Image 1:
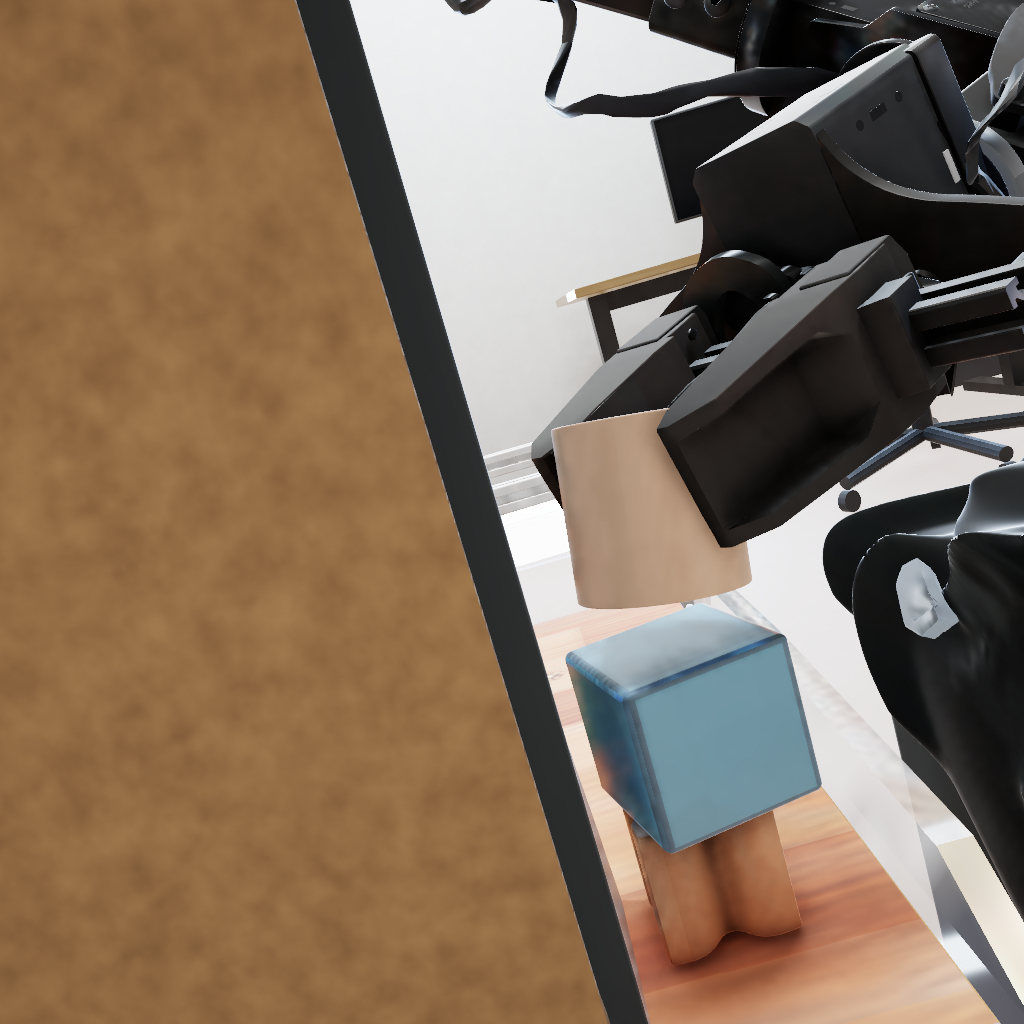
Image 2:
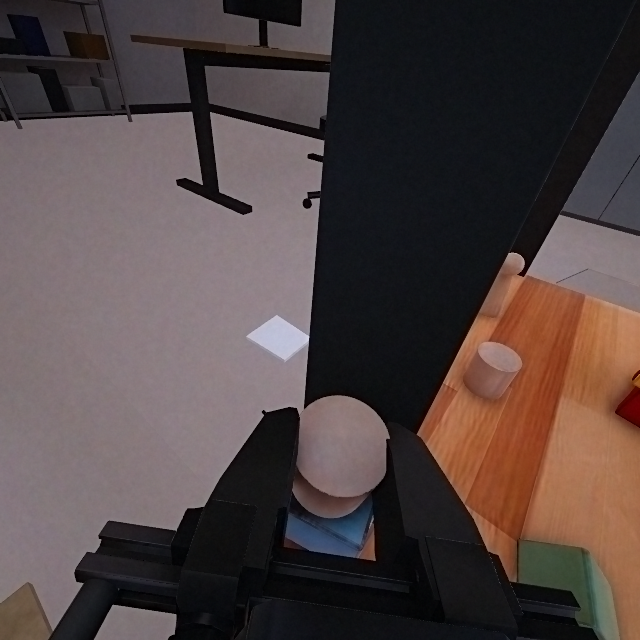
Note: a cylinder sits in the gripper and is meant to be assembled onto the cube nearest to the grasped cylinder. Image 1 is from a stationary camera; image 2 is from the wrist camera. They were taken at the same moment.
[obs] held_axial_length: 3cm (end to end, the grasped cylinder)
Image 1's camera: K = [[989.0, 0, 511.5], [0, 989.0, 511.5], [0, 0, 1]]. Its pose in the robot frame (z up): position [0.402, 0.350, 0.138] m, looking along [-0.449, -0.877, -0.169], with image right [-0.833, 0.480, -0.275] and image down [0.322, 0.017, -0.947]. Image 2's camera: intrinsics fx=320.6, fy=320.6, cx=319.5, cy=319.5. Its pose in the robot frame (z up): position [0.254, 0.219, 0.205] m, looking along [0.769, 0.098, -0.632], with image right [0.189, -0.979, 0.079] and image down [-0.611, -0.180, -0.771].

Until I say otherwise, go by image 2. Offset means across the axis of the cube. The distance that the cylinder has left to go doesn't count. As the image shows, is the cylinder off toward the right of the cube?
No

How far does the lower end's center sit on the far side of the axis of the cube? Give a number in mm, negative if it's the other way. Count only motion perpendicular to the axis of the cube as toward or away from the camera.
0.4

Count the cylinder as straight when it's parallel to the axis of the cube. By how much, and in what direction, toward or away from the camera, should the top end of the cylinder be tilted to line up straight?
9° away from the camera

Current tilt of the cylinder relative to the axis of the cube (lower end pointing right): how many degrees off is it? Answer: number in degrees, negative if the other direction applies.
-4

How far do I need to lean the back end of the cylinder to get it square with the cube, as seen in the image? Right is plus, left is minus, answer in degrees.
-4°

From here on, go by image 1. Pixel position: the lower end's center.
x=664, y=591

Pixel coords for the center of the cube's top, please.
x=667, y=643

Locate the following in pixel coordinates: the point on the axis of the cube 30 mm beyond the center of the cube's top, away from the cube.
x=623, y=478

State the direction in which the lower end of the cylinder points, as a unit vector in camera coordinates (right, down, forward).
[0.16, 0.99, 0.05]

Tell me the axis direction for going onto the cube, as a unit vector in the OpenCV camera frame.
[0.27, 0.95, 0.17]

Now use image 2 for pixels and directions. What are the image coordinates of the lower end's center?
x=329, y=471

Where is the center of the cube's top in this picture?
x=337, y=488

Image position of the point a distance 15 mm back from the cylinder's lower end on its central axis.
x=335, y=457

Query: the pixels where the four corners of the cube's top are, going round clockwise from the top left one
x=317, y=438, x=386, y=470, x=362, y=552, x=281, y=508

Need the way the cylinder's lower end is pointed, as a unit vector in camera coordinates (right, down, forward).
[-0.10, 0.65, 0.76]

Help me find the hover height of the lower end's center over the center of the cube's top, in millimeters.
10.3

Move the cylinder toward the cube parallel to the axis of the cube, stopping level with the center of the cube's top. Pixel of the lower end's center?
x=326, y=484

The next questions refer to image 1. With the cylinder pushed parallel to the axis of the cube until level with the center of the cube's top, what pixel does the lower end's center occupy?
x=679, y=647

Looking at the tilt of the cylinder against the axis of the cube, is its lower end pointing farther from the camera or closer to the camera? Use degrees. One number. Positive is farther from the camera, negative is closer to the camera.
-8
